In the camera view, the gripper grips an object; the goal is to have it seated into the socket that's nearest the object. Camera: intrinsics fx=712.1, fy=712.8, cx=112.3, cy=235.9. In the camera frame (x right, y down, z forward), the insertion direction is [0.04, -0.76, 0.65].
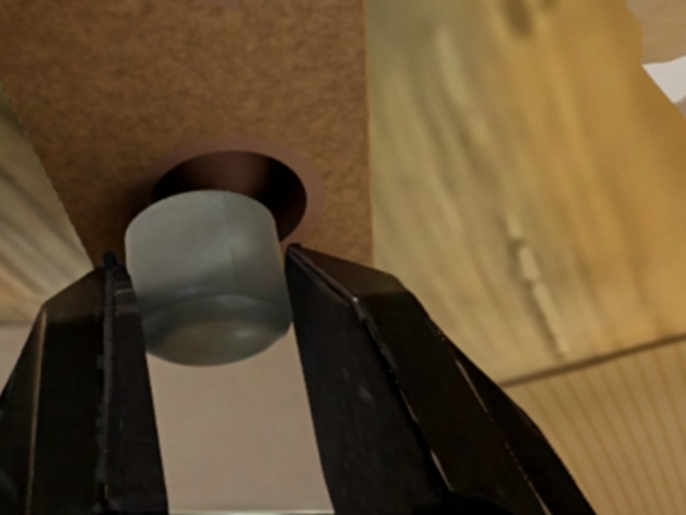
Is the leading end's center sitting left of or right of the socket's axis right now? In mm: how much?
4 mm left
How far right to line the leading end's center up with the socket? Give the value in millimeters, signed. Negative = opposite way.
4
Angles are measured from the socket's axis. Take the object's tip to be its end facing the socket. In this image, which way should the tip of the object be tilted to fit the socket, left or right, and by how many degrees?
Right, 3 degrees
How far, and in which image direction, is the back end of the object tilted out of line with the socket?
3° to the right
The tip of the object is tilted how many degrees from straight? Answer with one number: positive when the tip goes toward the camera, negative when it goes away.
+8°
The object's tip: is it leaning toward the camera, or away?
toward
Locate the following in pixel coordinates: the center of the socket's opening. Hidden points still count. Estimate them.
(226, 208)
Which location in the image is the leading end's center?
(199, 232)
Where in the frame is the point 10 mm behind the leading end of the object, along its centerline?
(206, 292)
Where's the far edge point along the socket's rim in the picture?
(228, 258)
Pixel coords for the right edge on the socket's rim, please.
(307, 203)
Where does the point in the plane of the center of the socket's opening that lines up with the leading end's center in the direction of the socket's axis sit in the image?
(198, 213)
